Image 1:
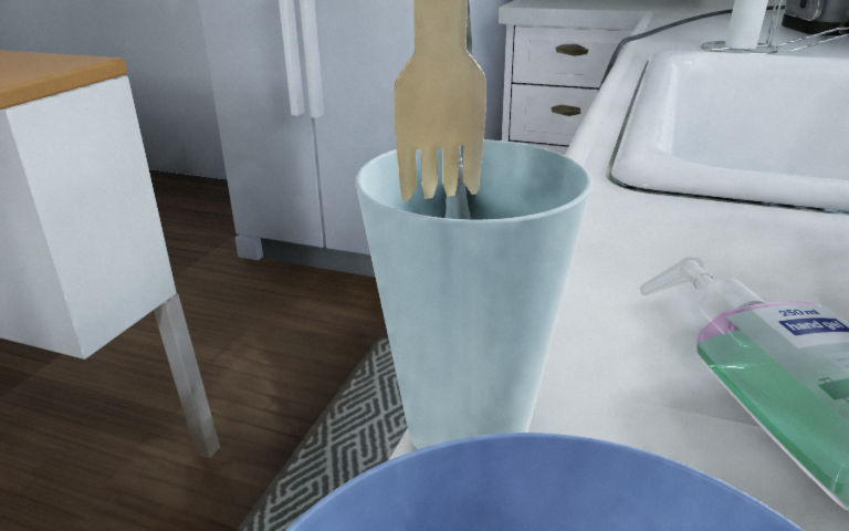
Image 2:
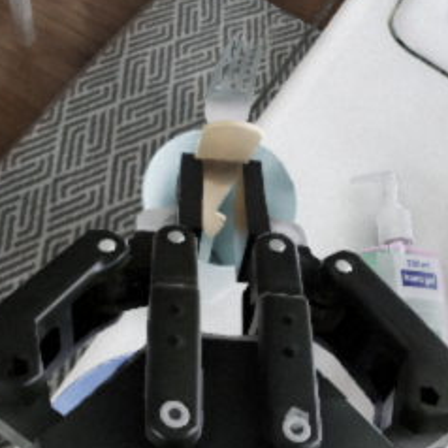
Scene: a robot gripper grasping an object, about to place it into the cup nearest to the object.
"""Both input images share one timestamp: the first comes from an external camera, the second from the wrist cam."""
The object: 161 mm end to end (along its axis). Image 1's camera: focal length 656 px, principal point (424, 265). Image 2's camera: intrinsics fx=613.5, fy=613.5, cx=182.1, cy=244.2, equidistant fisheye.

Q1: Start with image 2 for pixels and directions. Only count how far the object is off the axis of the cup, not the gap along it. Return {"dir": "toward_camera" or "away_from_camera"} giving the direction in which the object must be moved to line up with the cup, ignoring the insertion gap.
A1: {"dir": "away_from_camera"}
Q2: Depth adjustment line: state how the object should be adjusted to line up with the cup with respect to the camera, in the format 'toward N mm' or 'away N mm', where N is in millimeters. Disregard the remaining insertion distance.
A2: away 30.9 mm
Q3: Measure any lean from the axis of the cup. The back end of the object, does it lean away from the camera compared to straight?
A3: No
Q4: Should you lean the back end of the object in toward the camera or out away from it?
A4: away
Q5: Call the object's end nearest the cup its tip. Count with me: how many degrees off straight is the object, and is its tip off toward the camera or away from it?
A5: 14 degrees, away from the camera.
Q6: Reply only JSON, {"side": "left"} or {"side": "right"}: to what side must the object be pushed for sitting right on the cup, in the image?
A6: {"side": "right"}
